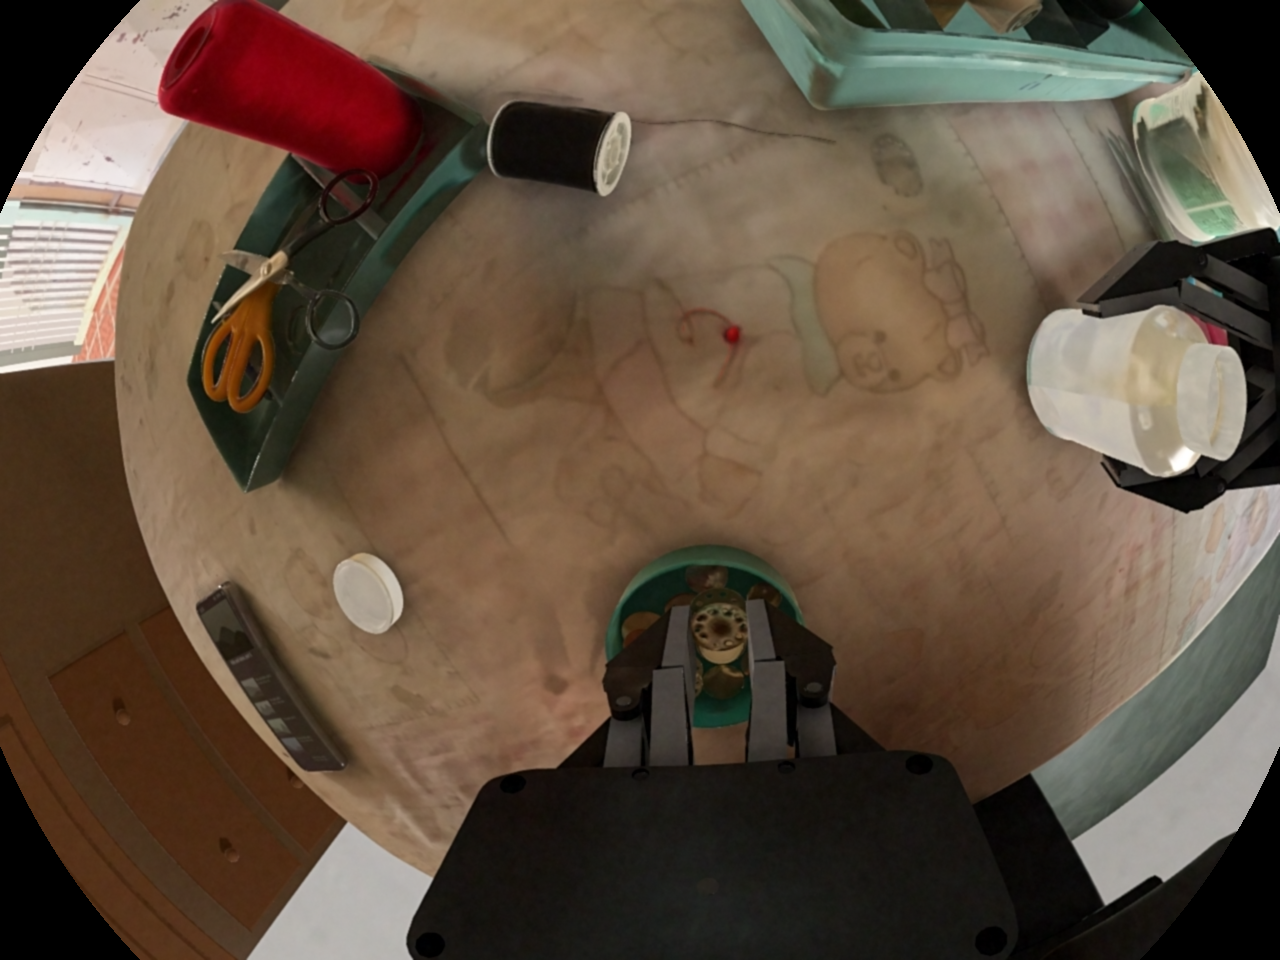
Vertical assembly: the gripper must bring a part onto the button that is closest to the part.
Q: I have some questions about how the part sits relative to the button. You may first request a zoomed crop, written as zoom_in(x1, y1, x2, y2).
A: zoom_in(670, 550, 790, 670)
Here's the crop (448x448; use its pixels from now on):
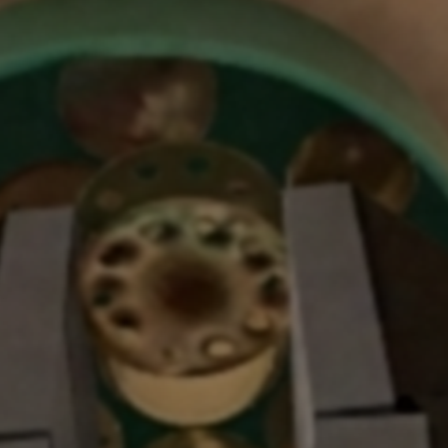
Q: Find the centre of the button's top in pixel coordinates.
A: (137, 100)
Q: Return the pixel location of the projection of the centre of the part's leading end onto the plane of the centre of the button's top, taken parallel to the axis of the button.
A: (177, 95)
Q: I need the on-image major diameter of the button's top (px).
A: 159 px
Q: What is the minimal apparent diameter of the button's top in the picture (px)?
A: 143 px
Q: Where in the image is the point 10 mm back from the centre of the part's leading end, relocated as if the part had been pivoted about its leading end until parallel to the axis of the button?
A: (181, 281)
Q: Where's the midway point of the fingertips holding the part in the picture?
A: (188, 329)
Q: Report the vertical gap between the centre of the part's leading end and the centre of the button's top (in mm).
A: 29.9 mm
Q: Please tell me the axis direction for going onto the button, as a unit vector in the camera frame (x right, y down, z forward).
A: [0.14, -0.24, 0.96]
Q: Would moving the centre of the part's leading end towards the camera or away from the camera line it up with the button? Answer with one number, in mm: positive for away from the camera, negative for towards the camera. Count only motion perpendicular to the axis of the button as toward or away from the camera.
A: 0.5
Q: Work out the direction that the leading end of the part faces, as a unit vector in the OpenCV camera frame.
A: [0.12, -0.33, 0.94]
